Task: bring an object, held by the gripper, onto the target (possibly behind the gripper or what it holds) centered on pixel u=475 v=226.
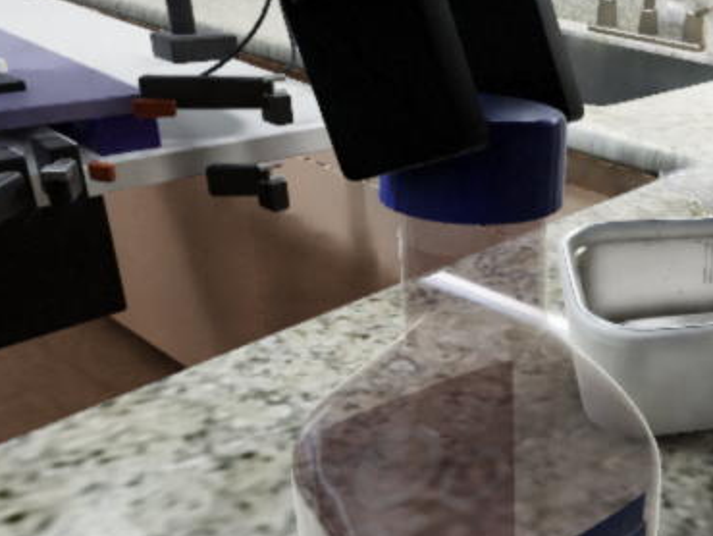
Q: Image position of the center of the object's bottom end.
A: [474, 197]

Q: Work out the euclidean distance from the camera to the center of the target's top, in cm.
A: 14.4 cm

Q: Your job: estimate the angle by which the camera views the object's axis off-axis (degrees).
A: 73

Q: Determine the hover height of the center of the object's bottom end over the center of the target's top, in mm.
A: 6

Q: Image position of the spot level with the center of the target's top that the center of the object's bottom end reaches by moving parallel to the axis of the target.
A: [475, 226]

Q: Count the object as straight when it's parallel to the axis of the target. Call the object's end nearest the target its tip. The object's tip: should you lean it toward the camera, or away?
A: away

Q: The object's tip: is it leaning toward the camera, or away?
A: toward

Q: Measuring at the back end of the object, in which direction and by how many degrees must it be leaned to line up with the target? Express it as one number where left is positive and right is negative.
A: +4°

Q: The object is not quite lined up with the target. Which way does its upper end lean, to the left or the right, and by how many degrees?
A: To the right, 4°
